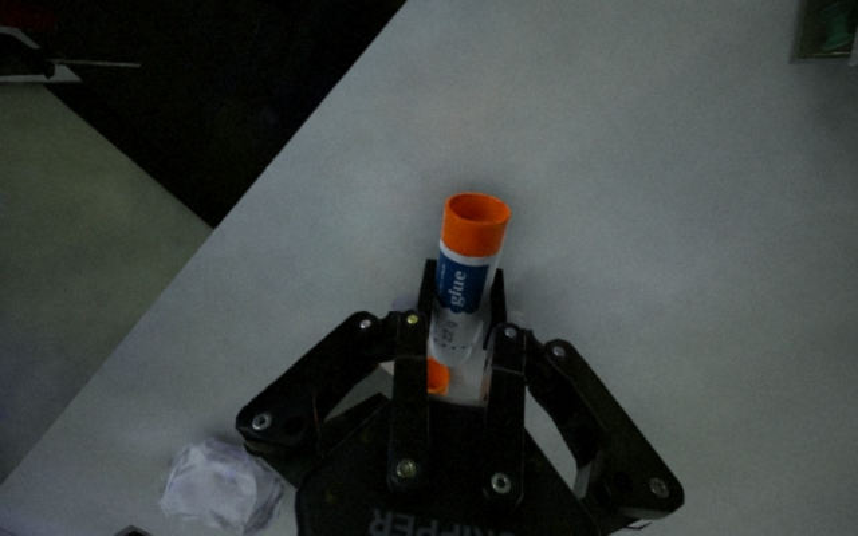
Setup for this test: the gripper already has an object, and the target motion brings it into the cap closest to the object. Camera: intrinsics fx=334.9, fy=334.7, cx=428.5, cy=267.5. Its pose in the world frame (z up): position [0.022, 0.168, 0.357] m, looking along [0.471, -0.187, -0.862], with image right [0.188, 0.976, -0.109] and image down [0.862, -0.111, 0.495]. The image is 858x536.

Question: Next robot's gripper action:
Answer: Swing the object's back end 8 degrees away from the camera, pivoting on its leading end. Move the object 10.1 mm left and 3.5 mm away from the camera. Then push it straight in.
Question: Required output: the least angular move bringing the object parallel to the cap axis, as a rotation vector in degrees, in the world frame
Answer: [-2, -8, 0]
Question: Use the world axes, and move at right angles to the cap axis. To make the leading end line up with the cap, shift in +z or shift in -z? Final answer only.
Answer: -z
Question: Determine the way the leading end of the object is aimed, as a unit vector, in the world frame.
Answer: [0.95, -0.29, -0.14]
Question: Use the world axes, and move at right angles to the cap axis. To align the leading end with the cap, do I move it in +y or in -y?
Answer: -y
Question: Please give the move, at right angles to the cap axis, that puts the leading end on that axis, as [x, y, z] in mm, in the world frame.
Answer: [-2.9, -9.5, -3.9]
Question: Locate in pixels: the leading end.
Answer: (449,351)
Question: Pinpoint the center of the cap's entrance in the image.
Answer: (428,373)
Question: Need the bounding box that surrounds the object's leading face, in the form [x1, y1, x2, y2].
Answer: [431, 337, 467, 367]
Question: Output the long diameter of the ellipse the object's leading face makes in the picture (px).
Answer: 36 px
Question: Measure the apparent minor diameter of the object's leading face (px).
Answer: 29 px
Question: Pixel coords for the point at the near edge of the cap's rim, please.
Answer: (425,388)
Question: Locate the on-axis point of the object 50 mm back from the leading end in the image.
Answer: (461,288)
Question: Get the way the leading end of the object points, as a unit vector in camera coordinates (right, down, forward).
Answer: [-0.09, 0.78, 0.62]
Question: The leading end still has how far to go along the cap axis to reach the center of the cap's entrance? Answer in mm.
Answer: 24.9 mm
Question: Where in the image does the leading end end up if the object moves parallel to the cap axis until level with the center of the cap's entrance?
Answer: (443,380)
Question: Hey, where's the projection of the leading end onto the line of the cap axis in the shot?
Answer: (433,344)
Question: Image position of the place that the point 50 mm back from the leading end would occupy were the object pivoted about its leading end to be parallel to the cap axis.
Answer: (462,280)
